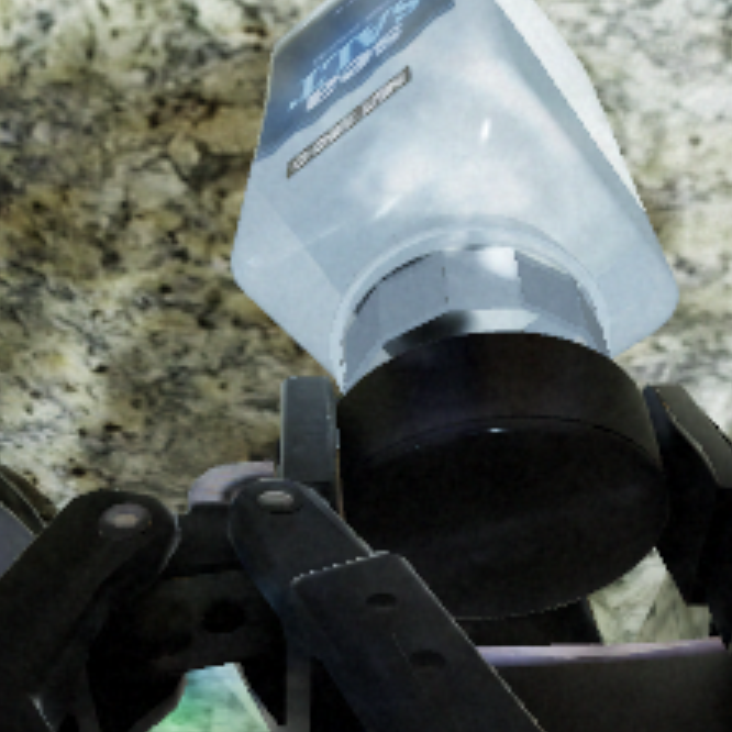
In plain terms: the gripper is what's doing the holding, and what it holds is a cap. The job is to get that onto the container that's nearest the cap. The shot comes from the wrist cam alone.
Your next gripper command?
Swing the cap's rear end 8.3° closer to the camera, pivoting on its leading end. Move the cap 3.8 mm farther from the camera. Then push it straight on.
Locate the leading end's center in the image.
(488, 443)
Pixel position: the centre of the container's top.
(481, 412)
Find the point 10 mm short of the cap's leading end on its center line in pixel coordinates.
(493, 493)
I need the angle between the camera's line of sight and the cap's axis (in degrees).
53.1
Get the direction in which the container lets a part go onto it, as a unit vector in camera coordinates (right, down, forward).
[0.04, -0.60, 0.80]
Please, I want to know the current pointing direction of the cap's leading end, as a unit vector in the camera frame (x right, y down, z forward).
[0.02, -0.71, 0.70]
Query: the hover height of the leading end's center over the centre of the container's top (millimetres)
11.9
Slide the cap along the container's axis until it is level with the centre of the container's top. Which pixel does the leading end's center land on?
(481, 396)
